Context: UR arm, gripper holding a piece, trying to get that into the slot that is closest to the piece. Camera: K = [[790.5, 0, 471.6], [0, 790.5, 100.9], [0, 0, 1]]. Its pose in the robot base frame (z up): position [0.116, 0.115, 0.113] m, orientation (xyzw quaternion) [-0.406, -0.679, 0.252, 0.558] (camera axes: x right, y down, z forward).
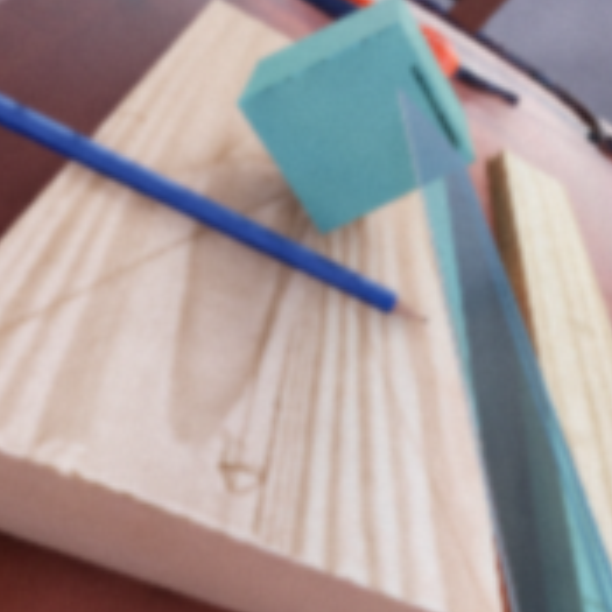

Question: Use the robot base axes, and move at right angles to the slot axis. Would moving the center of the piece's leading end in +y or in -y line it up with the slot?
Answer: +y
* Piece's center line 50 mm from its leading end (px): (452, 195)

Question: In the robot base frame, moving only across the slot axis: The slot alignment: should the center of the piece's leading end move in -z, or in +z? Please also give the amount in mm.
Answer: +z, 1.2 mm
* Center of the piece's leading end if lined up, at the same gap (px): (437, 124)

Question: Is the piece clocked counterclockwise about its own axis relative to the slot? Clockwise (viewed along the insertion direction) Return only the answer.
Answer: Yes

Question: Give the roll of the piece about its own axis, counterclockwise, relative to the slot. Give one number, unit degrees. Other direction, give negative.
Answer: 12
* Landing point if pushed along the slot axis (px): (428, 107)

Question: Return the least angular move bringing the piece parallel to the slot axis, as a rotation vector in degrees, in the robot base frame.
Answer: [0, 3, -3]
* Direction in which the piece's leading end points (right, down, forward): [-0.16, -0.34, 0.93]

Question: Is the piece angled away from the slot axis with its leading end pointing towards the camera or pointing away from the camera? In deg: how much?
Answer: 0°

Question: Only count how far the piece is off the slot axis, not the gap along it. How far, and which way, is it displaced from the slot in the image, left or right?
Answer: 2.2 mm left

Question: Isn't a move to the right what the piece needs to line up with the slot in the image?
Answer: Yes

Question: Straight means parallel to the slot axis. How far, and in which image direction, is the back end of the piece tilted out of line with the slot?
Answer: 4° to the right

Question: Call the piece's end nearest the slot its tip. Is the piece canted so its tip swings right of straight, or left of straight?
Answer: Left

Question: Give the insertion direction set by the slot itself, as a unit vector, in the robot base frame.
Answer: [-0.99, -0.17, 0.00]
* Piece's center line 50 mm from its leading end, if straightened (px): (439, 198)

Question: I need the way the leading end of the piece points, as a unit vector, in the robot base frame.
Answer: [-0.98, -0.22, -0.05]
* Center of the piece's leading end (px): (430, 124)
